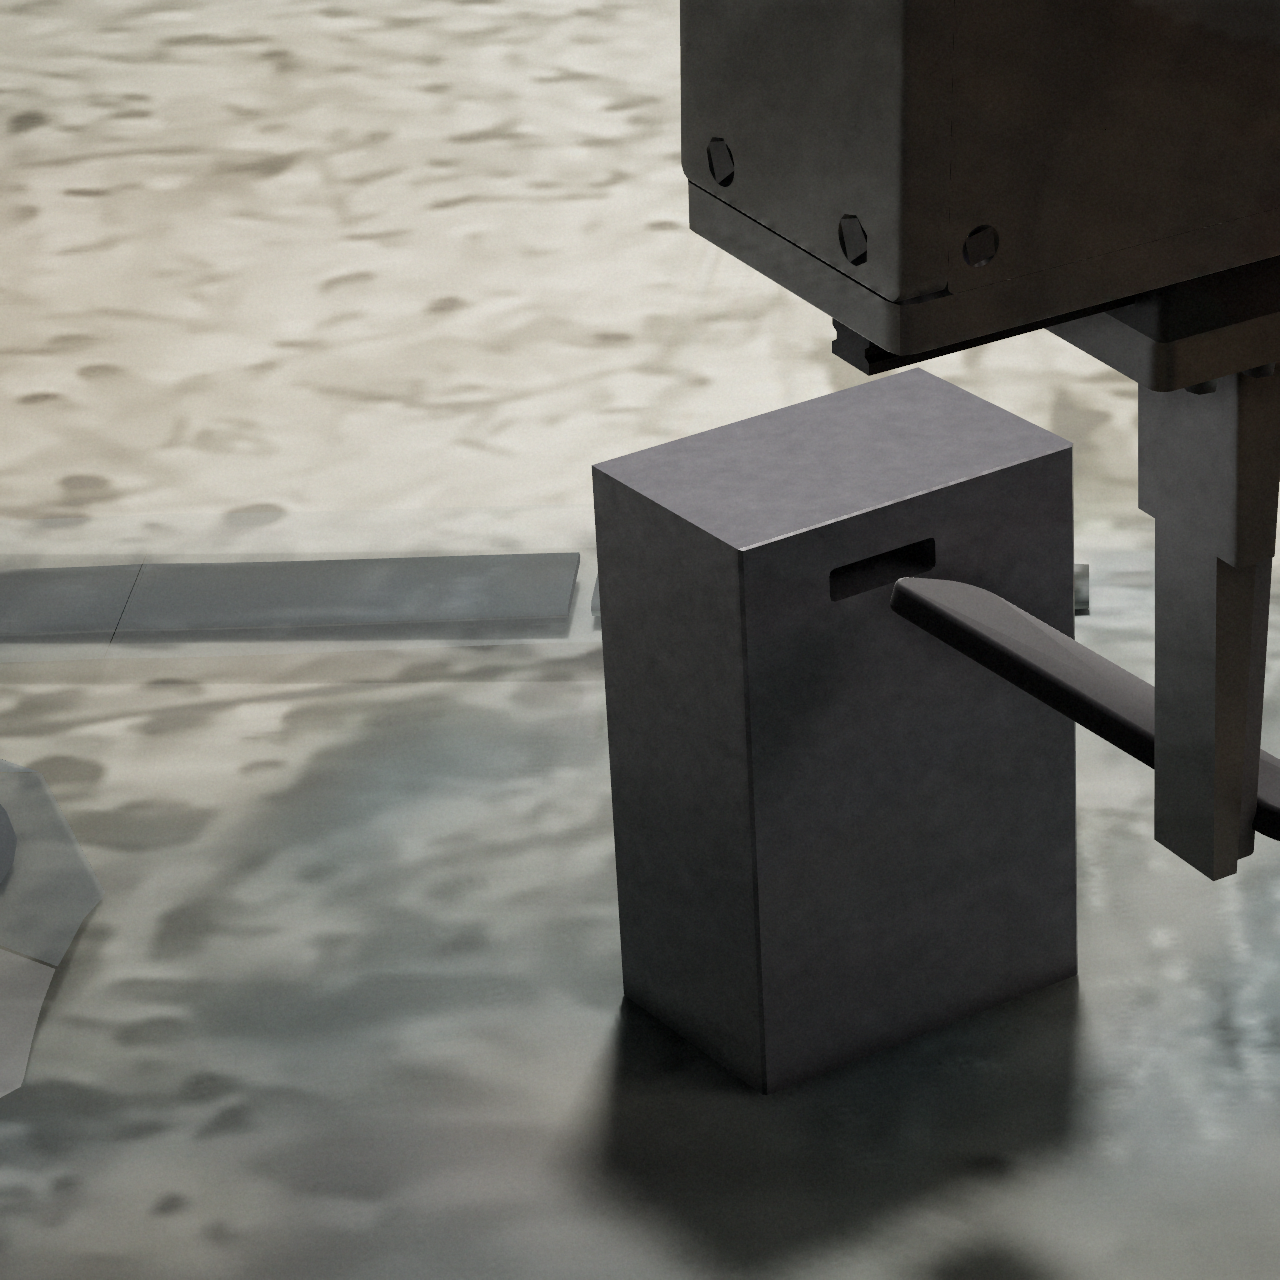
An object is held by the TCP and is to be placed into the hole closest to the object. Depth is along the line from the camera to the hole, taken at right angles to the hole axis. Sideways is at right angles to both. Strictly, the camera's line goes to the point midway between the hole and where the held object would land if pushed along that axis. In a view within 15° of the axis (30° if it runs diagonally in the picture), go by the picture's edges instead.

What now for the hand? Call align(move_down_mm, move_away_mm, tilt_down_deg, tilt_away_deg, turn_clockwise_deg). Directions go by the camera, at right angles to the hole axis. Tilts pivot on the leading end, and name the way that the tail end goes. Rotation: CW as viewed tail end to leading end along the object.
align(0.2, 0.2, -1, 1, -20)
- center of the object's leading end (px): [924, 590]
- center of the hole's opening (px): [882, 569]
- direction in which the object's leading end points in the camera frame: [-0.52, -0.35, 0.78]
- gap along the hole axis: 9.7 mm
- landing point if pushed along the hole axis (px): [882, 567]
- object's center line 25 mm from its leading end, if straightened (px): [1035, 652]
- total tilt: 1.7°
